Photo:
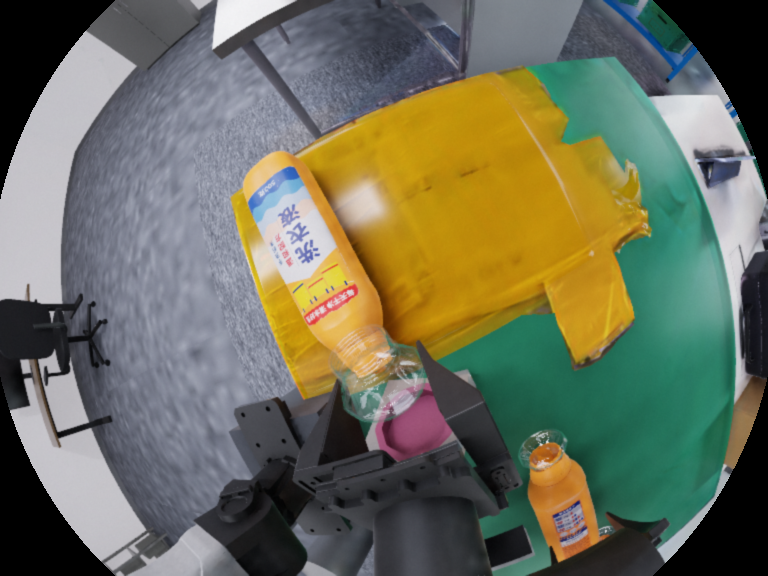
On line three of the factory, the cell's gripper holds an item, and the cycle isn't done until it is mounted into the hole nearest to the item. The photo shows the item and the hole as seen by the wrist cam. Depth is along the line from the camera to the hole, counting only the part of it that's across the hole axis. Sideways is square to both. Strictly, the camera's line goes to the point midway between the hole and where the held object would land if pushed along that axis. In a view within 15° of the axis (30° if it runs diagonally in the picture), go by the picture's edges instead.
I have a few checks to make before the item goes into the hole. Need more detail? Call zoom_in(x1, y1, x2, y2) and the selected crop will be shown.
zoom_in(310, 310, 530, 530)
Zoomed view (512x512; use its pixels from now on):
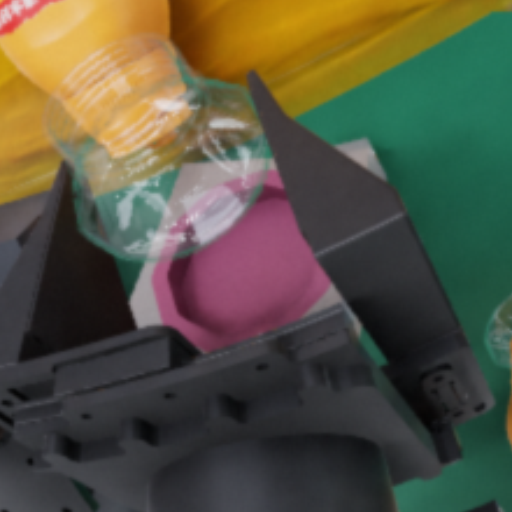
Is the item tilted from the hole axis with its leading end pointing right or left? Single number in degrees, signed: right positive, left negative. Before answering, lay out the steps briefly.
Leading end at (180, 178)
30 mm back along its center line: (130, 116)
If it were straight, that would be at (124, 120)
The difference has a component of 6.4 px right
At about 3.55 px/mm, that's 6.4 / 3.55 = 1.8 mm
Its rear end leans asin(1.8 / 30) = 3° that way, so its leading end points left
So: -3
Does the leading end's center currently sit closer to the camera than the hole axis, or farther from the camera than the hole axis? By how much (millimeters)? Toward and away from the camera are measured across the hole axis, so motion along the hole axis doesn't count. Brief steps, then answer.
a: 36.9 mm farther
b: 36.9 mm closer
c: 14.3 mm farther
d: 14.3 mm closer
Leading end at (180, 178), hole at (241, 256)
Gap along the axis ≈ 65.1 mm
Pushed straight in, it lands at (269, 268)
Its miss has a component of 28.8 px closer to the camera
Scale that way ≈ 2.01 px/mm
Offset = 28.8 / 2.01 = 14.3 mm
So: d
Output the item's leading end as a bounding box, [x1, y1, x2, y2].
[95, 104, 273, 264]
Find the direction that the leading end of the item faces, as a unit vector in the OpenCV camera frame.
[0.47, 0.78, 0.41]
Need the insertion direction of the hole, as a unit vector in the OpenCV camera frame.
[0.52, 0.74, 0.42]
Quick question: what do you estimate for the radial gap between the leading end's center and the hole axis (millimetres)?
14.8 mm
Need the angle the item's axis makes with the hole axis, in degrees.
3 degrees
